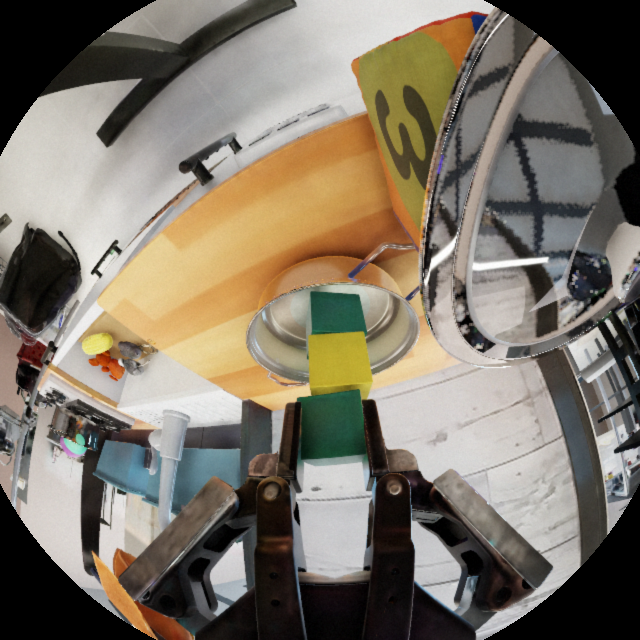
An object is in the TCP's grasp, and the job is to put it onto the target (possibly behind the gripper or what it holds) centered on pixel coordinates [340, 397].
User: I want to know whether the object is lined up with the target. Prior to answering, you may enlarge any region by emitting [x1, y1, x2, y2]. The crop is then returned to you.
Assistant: [250, 340, 390, 480]
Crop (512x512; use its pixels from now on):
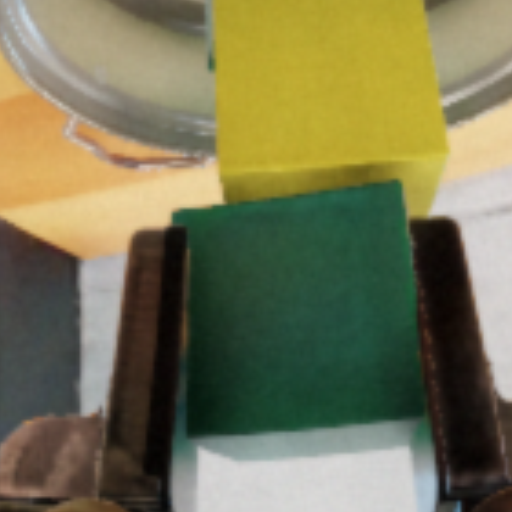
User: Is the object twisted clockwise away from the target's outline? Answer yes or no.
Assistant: No
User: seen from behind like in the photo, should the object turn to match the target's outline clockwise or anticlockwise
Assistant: clockwise
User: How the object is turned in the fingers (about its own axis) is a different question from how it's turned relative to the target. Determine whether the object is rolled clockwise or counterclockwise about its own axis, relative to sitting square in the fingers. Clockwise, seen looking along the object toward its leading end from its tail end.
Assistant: counterclockwise
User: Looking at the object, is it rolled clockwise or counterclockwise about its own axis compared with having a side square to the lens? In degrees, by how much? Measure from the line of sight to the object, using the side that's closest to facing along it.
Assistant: counterclockwise, 10°
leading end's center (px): [305, 233]
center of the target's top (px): [332, 208]
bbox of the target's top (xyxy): [216, 155, 453, 249]
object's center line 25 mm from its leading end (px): [317, 413]
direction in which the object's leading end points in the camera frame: [-0.04, -0.76, 0.64]
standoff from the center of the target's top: 3.1 mm
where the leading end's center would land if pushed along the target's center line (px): [303, 212]
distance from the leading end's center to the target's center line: 3.9 mm
